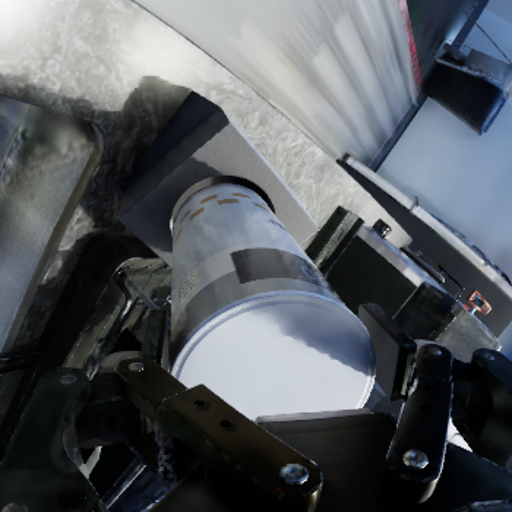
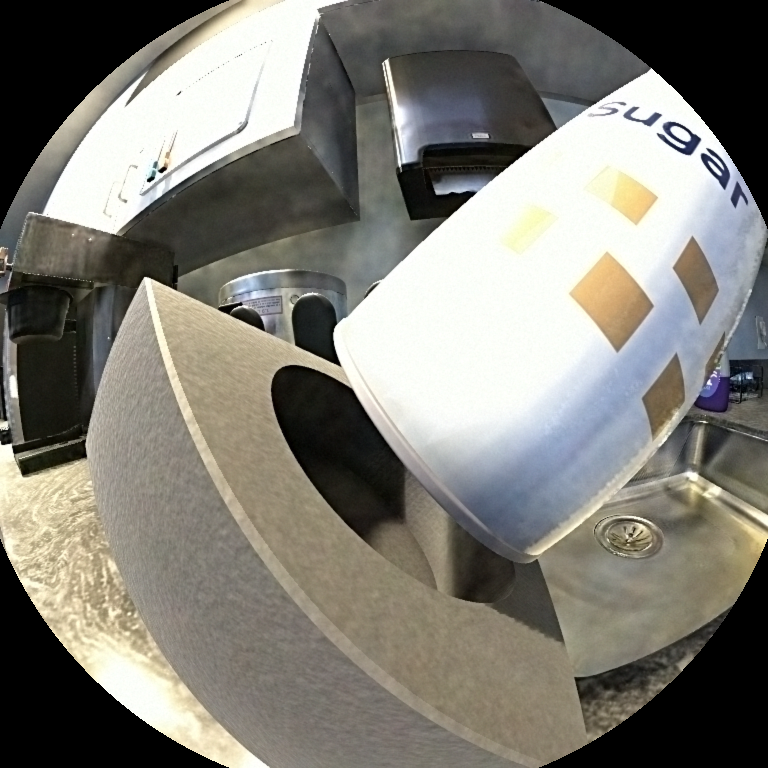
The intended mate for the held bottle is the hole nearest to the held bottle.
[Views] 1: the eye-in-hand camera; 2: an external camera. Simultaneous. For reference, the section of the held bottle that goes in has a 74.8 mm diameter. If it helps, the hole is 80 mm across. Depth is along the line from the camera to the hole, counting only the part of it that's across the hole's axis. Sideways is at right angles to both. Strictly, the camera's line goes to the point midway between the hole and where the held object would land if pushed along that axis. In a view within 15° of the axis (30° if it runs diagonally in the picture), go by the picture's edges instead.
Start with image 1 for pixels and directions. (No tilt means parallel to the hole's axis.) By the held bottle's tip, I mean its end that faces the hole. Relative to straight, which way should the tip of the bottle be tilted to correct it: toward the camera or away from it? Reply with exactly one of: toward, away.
toward

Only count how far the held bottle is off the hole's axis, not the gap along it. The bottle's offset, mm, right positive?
-1.2 mm

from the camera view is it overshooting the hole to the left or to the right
to the left
